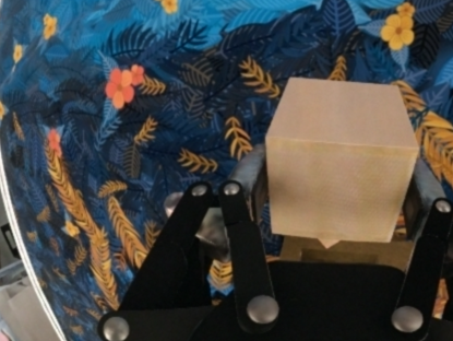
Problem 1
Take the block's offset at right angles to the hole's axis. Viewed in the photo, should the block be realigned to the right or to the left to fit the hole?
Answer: Right

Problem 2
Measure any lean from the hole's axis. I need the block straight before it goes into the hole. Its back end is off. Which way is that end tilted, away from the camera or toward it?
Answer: Toward the camera.

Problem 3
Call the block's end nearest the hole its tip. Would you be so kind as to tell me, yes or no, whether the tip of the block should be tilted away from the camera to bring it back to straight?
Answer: No

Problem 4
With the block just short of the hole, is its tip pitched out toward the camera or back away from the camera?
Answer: Back away from the camera

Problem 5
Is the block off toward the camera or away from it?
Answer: away
